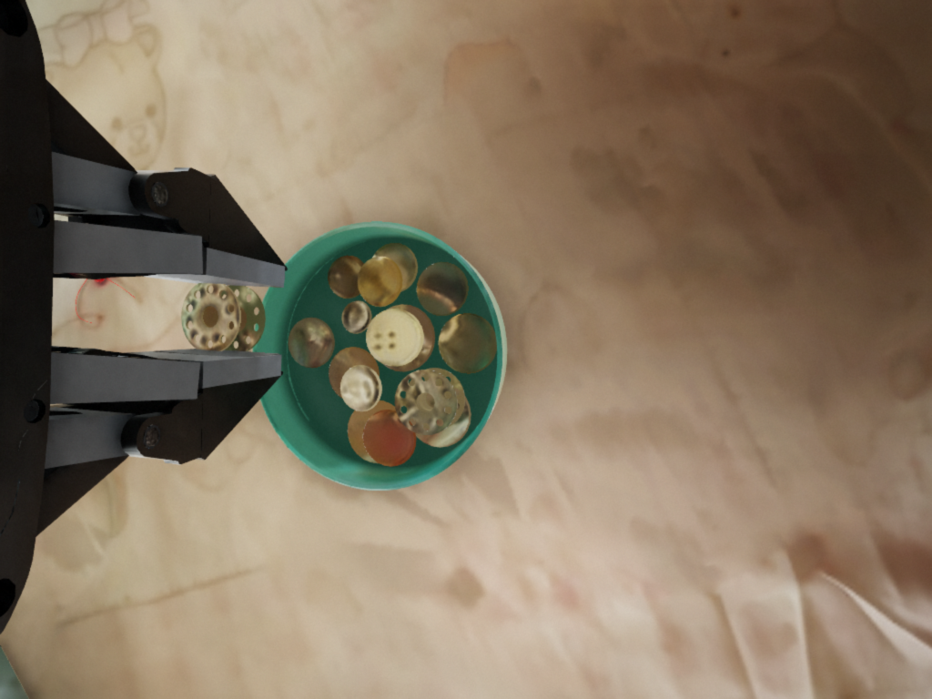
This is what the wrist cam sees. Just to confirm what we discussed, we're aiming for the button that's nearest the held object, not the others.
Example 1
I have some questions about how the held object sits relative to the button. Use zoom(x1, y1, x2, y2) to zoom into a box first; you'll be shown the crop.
zoom(190, 230, 390, 430)
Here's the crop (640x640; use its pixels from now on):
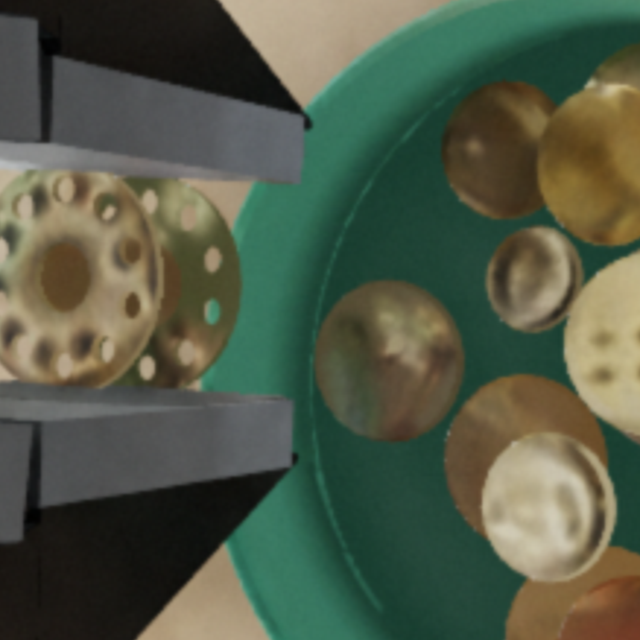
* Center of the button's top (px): [383, 361]
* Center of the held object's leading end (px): [151, 285]
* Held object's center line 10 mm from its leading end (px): [73, 282]
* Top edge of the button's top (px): [383, 279]
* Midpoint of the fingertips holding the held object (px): [151, 284]
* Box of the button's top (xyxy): [309, 279, 457, 441]
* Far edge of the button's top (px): [309, 360]
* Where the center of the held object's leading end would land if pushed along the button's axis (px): [321, 292]
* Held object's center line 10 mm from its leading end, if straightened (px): [81, 282]
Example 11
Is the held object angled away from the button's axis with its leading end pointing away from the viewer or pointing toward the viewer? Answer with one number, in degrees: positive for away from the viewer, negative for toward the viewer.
-4.2
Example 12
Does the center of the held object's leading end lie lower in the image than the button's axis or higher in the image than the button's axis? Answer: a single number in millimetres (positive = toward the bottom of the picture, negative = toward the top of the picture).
-7.6
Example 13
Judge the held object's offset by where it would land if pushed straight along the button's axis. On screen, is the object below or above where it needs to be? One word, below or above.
above
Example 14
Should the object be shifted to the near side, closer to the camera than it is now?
Yes
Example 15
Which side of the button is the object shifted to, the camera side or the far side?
The far side, 7.5 mm.
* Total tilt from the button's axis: 4.2°
